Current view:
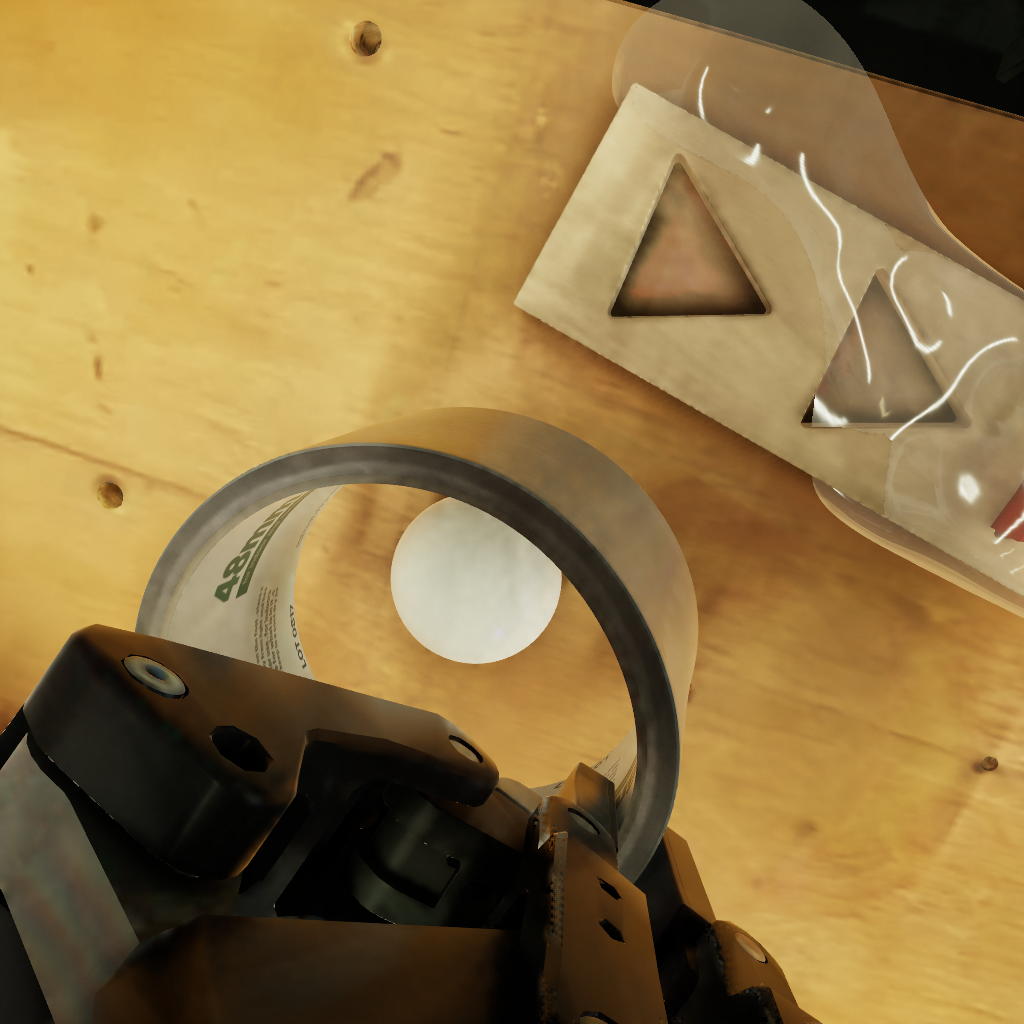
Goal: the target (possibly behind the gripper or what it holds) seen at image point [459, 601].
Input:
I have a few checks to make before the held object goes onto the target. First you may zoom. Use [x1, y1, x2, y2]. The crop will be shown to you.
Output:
[180, 230, 800, 850]
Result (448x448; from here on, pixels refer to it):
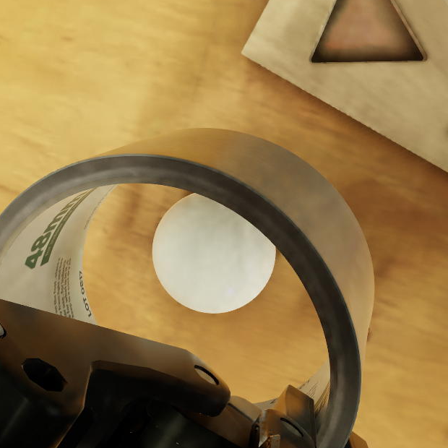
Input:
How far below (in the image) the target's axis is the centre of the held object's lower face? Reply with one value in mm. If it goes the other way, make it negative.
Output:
1.1
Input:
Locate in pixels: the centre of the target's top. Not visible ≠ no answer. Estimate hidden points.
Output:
(202, 268)
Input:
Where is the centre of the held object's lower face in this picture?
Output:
(210, 280)
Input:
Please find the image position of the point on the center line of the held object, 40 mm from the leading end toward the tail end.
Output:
(160, 335)
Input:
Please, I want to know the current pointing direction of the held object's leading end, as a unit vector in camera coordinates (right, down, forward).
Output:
[0.25, -0.21, 0.94]
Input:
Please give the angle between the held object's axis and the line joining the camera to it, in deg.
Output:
25°
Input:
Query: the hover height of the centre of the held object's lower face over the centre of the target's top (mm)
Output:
7.2 mm
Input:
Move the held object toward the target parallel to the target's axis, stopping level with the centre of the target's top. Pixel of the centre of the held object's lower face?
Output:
(214, 272)
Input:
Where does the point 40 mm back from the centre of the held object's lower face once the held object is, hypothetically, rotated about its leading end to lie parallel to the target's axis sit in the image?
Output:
(177, 333)
